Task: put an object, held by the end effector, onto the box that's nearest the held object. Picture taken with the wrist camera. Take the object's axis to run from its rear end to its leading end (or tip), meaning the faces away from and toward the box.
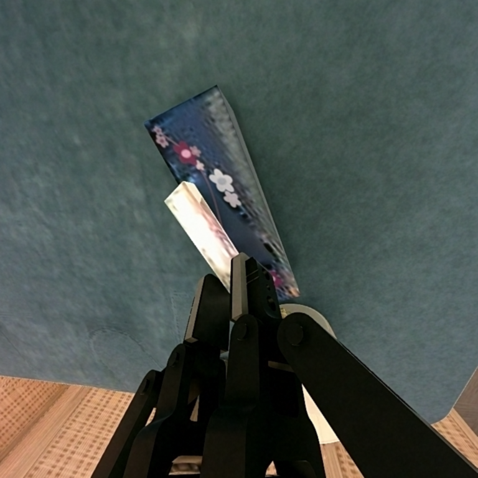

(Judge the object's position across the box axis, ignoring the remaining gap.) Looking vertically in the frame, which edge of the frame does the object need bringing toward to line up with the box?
The top edge
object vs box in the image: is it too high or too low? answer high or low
low
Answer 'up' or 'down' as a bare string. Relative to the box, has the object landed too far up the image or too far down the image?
down
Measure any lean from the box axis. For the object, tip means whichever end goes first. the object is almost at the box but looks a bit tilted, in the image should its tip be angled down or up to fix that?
its tip should be angled up.
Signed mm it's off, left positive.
6.8 mm
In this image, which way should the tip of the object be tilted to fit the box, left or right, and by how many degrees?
Left, 13 degrees
